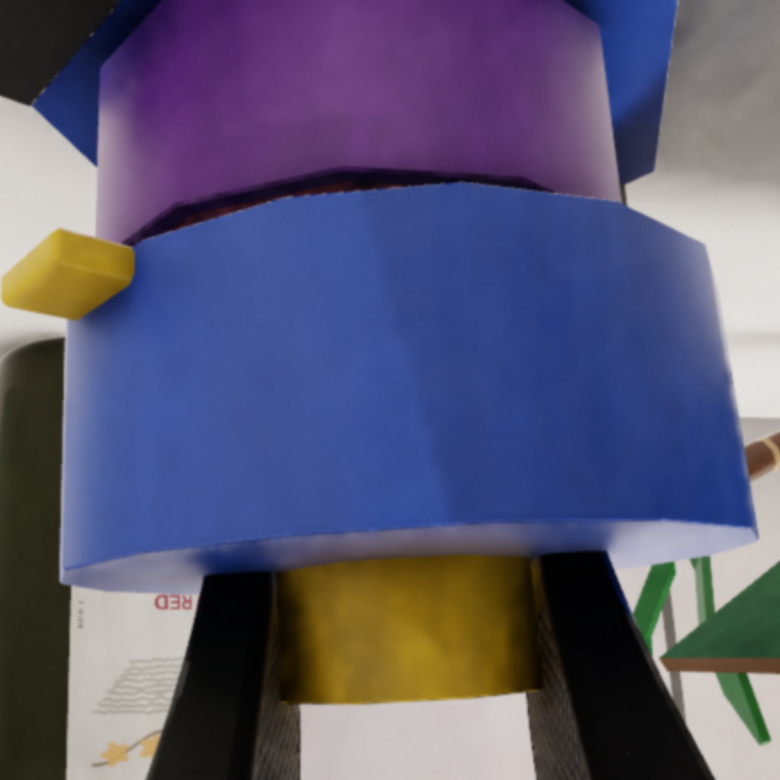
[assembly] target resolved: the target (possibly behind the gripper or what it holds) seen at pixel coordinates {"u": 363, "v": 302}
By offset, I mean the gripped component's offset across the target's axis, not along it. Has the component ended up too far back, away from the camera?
No

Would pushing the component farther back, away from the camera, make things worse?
No

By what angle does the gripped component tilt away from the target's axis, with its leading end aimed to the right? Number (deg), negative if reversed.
-1
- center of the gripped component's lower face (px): (386, 336)
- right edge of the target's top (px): (627, 287)
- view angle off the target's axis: 69 degrees
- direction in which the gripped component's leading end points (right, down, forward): [-0.05, -0.97, 0.24]
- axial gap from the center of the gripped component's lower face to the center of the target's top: 0.0056 m
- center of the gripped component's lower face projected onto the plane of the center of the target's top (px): (384, 291)
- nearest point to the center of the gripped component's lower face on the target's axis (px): (365, 346)
